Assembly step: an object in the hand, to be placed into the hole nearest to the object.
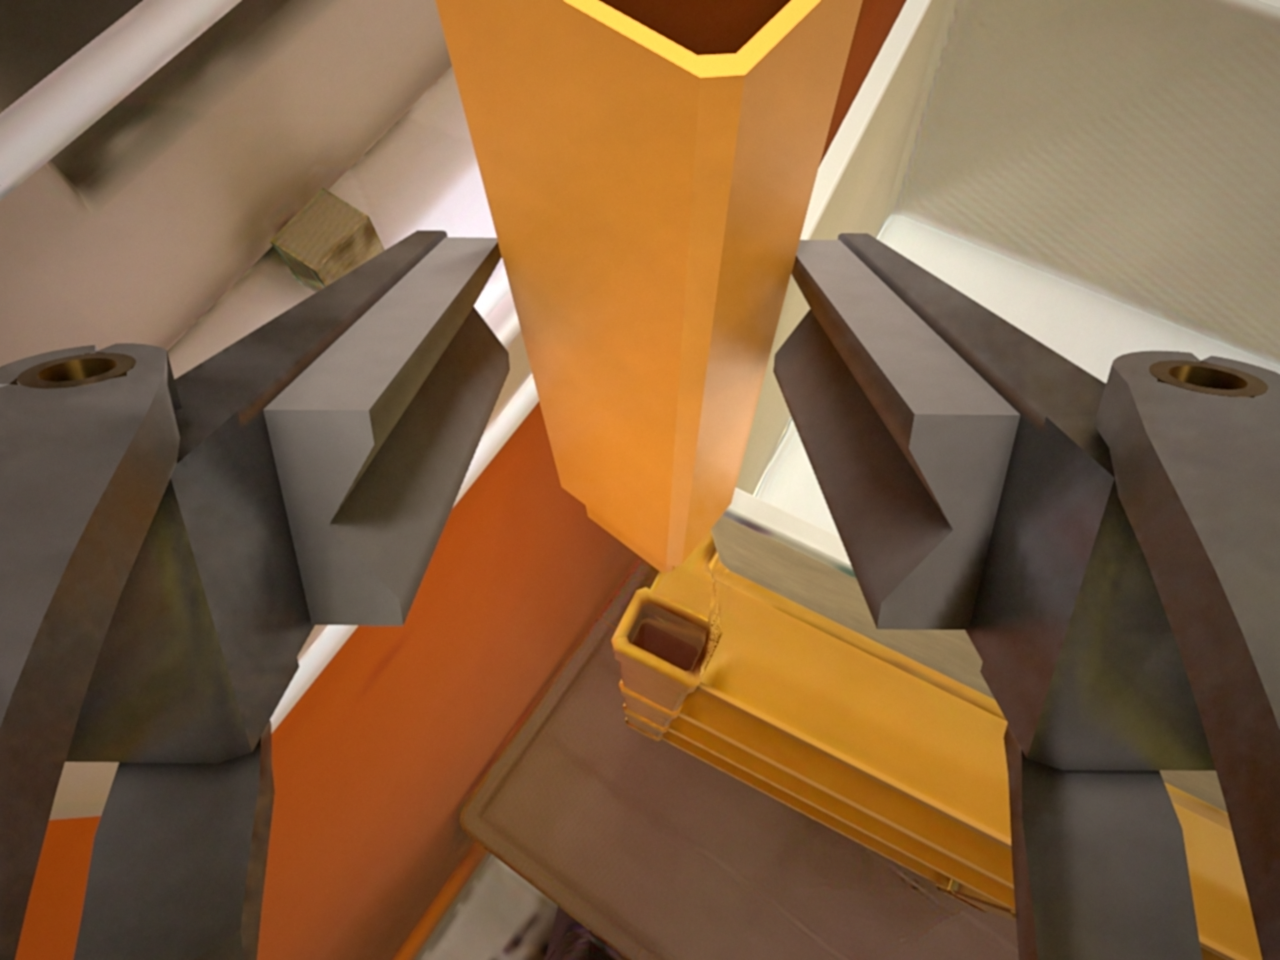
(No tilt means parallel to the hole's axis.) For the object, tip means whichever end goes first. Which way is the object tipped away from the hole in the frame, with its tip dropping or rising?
dropping
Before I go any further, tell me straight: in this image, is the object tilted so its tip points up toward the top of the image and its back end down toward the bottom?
No
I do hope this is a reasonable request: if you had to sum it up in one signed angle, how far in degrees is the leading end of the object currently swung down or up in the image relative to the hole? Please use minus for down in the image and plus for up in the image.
-2.9°
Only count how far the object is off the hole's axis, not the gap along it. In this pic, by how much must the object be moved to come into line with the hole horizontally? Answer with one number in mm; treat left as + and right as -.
-10.2 mm
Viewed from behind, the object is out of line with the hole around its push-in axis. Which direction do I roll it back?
Counterclockwise
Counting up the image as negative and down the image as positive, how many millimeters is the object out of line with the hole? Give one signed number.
-9.4 mm
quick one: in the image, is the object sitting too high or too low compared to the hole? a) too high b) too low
a
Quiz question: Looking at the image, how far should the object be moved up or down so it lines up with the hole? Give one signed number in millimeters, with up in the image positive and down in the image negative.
-9.4 mm
